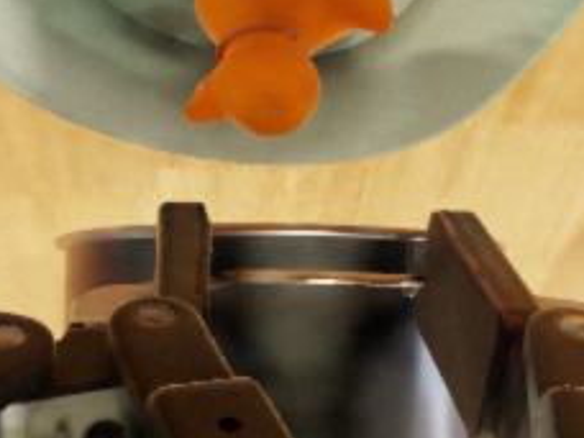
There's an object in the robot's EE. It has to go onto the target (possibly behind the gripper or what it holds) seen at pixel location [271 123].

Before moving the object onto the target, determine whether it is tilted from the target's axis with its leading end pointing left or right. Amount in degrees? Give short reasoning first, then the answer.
Leading end at [274, 243]
30 mm back along its center line: [271, 381]
If it were straight, that would be at [276, 370]
The difference has a component of 5.3 px left
At about 4.77 px/mm, that's 5.3 / 4.77 = 1.1 mm
Its rear end leans asin(1.1 / 30) = 2° that way, so its leading end points right
So: right, 2°
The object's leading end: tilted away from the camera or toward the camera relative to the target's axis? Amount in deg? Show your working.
If it were straight, the object would be seen about 59° from end-on
It's seen about 85° from end-on
Its rear end leans 85 - 59 = 26° away from the camera, so its leading end points toward the camera
So: toward, 26°
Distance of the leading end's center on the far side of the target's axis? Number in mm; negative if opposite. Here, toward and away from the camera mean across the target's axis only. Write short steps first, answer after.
Leading end at [274, 243], target at [271, 123]
Gap along the axis ≈ 32.5 mm
Pushed straight on, it lands at [271, 124]
Its miss has a component of 1.0 px away from the camera
Scale that way ≈ 2.62 px/mm
Offset = 1.0 / 2.62 = 0.4 mm
So: +0.4
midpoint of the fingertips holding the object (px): [310, 255]
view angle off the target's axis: 53°
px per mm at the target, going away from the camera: 2.6
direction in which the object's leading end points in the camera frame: [0.02, -1.00, 0.05]
